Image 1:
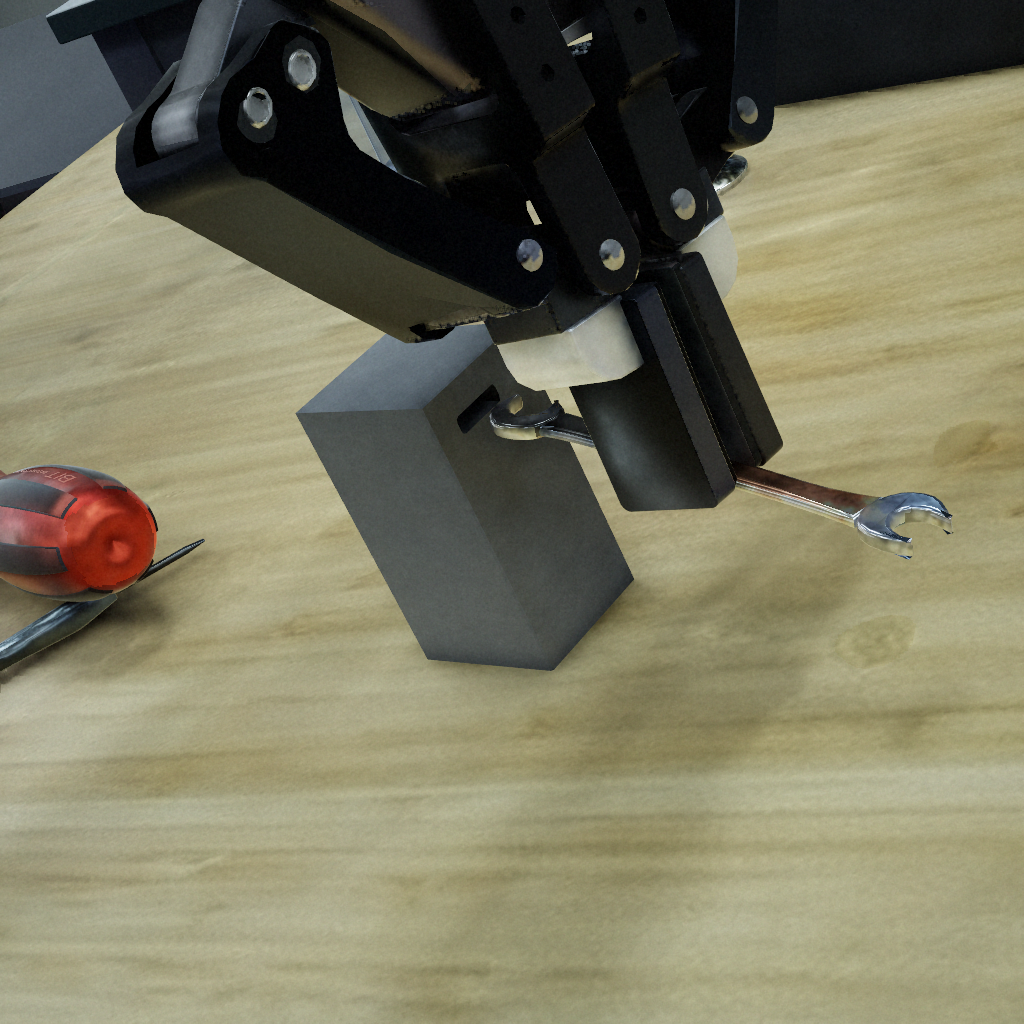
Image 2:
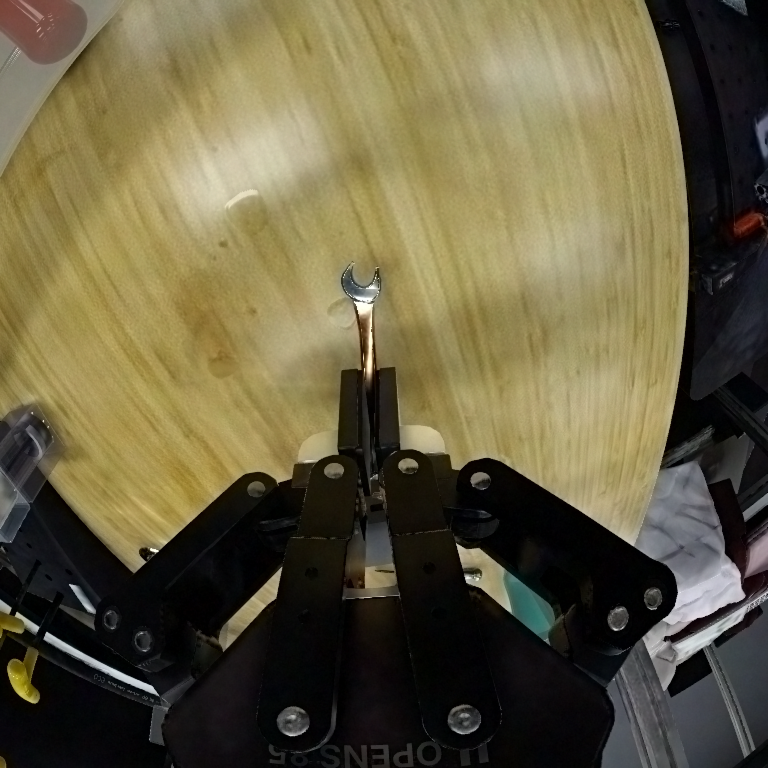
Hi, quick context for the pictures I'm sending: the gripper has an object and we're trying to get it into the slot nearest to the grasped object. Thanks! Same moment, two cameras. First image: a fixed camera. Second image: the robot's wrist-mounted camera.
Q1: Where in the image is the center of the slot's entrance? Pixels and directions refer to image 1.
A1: (478, 409)

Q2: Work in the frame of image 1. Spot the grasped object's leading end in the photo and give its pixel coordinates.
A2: (498, 409)

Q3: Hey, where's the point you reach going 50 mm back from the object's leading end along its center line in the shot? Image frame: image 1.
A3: (731, 473)

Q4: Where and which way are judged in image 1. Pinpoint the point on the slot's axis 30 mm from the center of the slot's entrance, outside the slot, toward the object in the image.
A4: (605, 404)

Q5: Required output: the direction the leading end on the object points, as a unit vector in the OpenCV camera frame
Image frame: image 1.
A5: [-0.75, -0.24, 0.62]

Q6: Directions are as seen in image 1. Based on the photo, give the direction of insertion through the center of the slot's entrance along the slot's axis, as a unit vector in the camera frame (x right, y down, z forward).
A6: [-0.72, -0.01, 0.70]

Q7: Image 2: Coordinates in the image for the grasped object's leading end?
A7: (383, 498)

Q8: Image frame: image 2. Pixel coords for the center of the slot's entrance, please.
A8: (384, 506)

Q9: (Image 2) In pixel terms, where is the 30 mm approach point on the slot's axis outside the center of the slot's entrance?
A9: (373, 453)

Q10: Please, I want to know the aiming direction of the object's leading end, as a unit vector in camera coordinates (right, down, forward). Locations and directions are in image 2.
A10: [0.08, 0.94, 0.34]

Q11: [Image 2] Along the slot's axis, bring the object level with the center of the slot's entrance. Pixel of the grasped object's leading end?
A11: (384, 506)

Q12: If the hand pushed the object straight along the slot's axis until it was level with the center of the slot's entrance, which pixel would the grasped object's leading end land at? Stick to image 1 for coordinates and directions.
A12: (478, 409)

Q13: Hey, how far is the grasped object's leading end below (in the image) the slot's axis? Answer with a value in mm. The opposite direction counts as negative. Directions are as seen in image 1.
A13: 0.1

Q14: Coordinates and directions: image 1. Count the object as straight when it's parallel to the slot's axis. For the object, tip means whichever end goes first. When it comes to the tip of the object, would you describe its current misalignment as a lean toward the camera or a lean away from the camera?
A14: Toward

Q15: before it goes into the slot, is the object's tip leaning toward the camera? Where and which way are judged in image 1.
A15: yes

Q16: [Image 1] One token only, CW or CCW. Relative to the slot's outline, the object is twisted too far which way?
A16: CW
